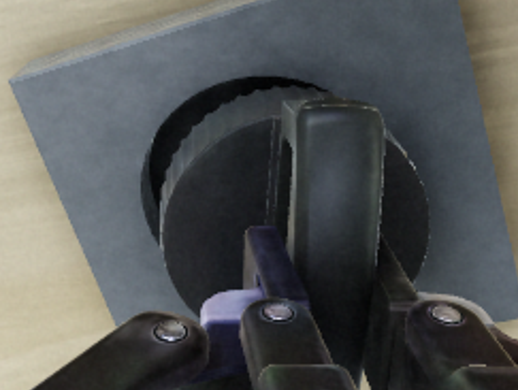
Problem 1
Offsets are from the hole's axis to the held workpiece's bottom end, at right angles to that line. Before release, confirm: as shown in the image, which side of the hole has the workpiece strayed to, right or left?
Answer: Right
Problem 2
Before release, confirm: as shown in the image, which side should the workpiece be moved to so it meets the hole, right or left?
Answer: Left
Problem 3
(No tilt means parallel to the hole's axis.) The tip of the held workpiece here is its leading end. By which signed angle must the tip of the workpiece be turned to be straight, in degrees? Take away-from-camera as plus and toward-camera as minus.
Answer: -2°
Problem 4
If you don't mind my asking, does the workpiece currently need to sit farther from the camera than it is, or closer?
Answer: farther
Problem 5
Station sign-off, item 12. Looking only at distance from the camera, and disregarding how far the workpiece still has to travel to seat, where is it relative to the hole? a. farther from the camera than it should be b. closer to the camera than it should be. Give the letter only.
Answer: b
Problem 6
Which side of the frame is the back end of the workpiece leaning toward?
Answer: Right
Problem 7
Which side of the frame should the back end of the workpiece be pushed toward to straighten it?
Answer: Left
